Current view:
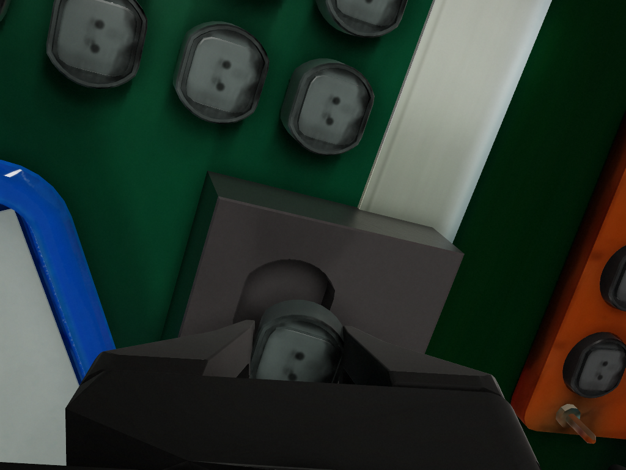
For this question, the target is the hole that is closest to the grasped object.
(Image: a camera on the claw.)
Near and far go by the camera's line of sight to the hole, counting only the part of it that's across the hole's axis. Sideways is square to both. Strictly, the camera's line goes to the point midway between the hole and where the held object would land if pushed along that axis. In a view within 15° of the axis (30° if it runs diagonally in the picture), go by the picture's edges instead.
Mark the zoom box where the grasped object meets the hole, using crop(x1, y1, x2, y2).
crop(200, 220, 410, 430)
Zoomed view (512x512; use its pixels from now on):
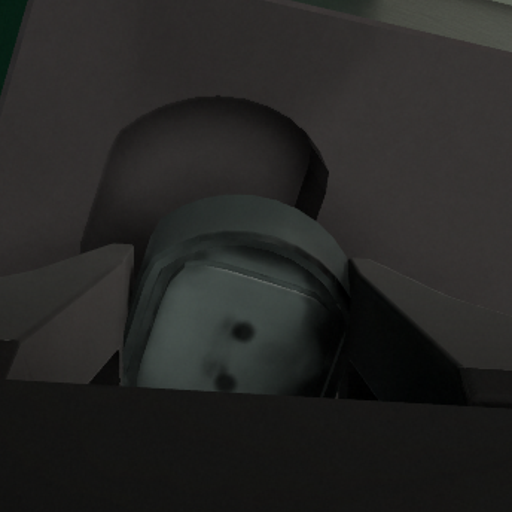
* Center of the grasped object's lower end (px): (238, 304)
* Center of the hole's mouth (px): (205, 217)
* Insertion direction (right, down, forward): [-0.25, -0.35, 0.90]
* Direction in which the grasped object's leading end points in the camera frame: [0.01, -0.26, 0.97]
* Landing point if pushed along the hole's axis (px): (203, 231)

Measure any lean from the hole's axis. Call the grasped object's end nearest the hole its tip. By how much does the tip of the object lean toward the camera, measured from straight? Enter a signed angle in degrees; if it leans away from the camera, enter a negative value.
-11.2°

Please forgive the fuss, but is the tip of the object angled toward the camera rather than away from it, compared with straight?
No

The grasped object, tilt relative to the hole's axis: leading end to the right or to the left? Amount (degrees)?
Right, 11.5 deg

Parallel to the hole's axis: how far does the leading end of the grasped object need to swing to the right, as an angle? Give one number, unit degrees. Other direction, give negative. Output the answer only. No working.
-11.5

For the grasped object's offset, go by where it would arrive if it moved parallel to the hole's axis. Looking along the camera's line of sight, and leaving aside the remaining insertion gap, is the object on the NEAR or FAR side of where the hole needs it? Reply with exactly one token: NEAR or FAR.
FAR

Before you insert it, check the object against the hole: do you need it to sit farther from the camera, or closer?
Closer

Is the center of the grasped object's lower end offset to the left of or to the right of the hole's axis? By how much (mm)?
Left, 0.9 mm

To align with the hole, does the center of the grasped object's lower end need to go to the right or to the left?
Right
